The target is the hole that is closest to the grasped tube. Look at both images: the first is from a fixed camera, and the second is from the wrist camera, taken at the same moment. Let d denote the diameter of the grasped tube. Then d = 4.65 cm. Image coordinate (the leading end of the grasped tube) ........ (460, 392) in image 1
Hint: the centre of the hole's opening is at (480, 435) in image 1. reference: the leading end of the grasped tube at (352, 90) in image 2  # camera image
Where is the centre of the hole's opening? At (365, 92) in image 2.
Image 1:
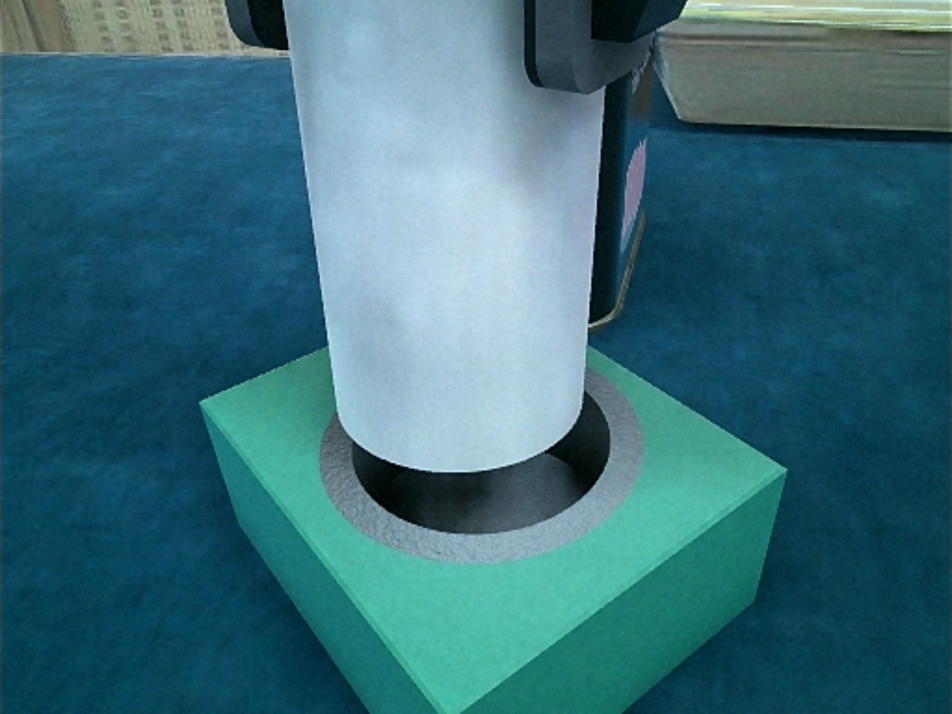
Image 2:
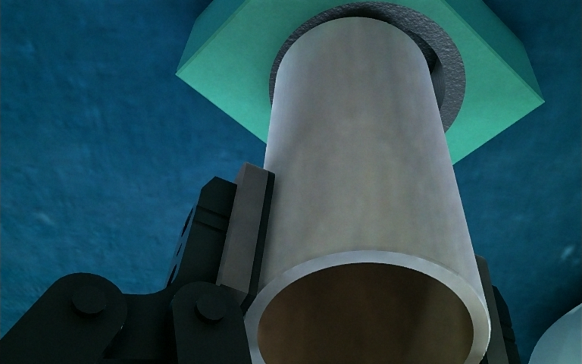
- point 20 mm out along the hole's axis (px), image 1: (475, 350)
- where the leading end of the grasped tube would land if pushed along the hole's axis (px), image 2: (352, 78)
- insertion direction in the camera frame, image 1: [0.05, 0.81, 0.59]
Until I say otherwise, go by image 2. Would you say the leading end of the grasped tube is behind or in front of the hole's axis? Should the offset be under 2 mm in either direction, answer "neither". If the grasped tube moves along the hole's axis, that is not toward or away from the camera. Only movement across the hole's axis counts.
in front
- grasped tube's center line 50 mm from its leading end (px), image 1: (452, 130)
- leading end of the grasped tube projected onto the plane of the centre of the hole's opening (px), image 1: (462, 417)
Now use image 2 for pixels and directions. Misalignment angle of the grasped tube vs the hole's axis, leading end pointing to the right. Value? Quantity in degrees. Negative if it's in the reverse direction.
-2
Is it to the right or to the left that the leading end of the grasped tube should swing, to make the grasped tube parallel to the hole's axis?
right
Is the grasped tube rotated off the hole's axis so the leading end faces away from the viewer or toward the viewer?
away
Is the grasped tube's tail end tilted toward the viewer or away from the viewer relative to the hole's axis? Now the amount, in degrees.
toward, 4°
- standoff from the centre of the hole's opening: 6.4 mm
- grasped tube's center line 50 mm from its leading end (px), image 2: (356, 190)
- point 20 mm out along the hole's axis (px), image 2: (366, 130)
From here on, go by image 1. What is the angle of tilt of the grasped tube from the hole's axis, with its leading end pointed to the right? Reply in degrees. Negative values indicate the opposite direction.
-2
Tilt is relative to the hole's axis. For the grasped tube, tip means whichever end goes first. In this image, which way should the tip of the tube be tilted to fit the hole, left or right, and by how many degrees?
Right, 2 degrees
